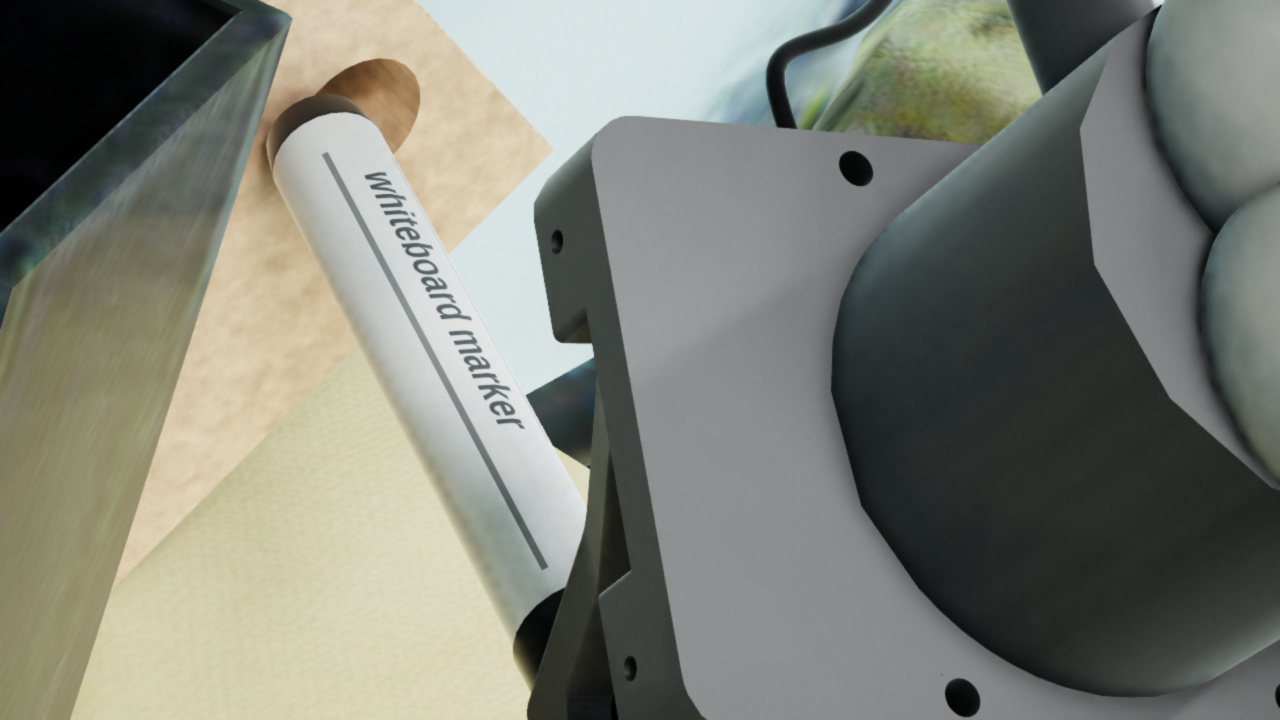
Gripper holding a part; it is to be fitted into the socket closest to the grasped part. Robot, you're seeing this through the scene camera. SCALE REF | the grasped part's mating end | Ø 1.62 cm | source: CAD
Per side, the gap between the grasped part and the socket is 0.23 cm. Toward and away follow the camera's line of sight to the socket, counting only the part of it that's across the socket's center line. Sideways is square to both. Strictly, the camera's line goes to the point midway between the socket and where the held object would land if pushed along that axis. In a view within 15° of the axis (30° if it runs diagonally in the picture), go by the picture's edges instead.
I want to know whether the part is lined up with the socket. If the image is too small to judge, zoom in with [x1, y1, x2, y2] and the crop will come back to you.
[70, 0, 730, 660]
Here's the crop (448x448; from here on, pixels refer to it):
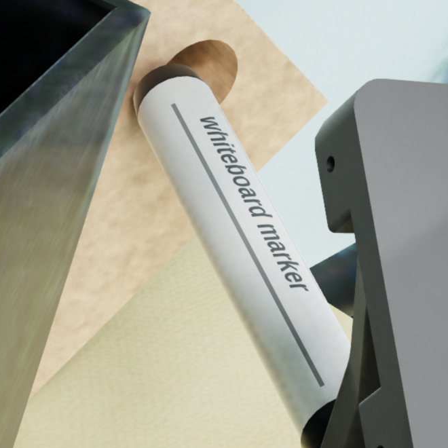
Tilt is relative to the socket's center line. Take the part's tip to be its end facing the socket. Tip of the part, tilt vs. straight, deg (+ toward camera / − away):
-8°
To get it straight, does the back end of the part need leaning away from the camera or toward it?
Away from the camera
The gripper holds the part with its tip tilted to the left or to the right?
The tip is tilted to the right.
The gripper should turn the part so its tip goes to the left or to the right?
So the tip goes to the left.
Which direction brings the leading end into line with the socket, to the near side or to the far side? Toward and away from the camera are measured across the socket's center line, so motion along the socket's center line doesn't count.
far side
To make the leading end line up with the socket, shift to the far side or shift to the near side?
far side
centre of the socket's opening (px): (195, 82)
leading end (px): (165, 89)
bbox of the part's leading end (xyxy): [131, 60, 199, 118]
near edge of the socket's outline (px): (171, 58)
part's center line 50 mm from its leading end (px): (246, 242)
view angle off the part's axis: 42°
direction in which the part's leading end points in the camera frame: [-0.36, -0.63, 0.69]
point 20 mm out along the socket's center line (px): (247, 135)
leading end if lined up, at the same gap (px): (203, 90)
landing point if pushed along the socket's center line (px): (158, 81)
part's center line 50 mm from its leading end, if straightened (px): (300, 227)
